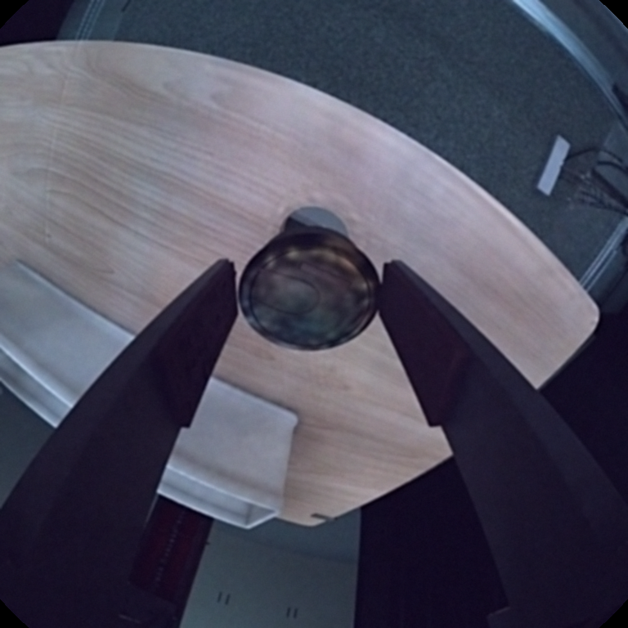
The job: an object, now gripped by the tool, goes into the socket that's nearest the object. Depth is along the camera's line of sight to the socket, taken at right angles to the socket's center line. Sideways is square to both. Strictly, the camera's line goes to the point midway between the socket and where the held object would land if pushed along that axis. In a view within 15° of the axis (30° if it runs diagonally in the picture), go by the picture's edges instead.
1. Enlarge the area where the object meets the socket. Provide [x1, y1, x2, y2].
[230, 180, 450, 400]
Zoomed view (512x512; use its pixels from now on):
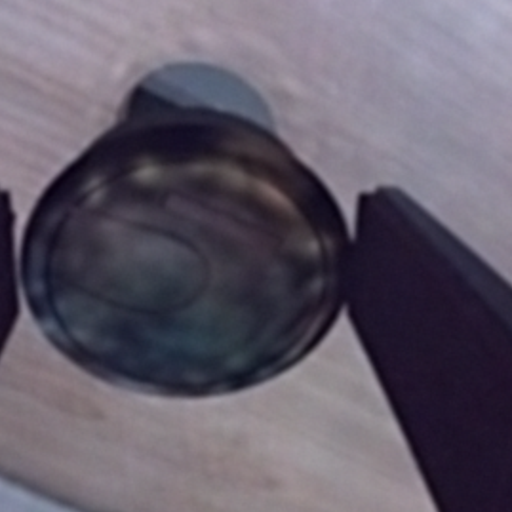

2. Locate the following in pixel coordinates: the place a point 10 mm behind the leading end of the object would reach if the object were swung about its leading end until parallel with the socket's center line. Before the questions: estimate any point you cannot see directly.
(177, 256)

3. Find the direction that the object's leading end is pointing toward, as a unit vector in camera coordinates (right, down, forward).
[-0.02, -0.63, 0.77]

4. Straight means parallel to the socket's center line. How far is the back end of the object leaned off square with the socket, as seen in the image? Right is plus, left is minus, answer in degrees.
11°

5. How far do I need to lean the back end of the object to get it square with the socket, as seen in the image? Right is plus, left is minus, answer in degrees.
-11°

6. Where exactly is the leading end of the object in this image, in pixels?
(187, 227)

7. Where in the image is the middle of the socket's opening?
(193, 143)

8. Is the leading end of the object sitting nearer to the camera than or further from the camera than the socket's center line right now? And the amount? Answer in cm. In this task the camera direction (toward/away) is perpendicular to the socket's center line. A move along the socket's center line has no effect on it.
1.4 cm nearer

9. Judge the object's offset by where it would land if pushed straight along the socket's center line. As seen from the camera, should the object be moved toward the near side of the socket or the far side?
far

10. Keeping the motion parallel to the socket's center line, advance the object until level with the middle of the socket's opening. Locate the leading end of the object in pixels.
(230, 104)

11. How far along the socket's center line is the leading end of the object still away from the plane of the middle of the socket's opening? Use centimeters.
7.5 cm

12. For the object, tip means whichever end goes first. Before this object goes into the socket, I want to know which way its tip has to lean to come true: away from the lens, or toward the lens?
Away from the lens

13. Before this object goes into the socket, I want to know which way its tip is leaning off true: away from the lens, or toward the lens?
Toward the lens
